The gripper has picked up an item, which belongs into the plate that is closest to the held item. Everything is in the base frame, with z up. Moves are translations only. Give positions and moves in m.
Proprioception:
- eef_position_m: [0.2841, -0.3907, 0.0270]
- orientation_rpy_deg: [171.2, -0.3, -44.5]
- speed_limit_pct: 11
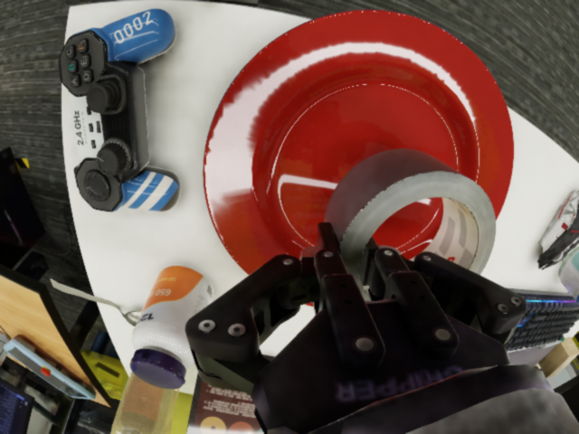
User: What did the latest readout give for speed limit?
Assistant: 11%
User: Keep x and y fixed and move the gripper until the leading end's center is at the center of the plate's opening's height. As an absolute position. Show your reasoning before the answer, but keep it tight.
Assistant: Now at [0.2841, -0.3907, 0.0270]
Move by [0.0000, 0.0000, -0.0237]
x: 0.2841 + 0.0000 = 0.2841
y: -0.3907 + 0.0000 = -0.3907
z: 0.0270 - 0.0237 = 0.0033
Answer: [0.2841, -0.3907, 0.0033]
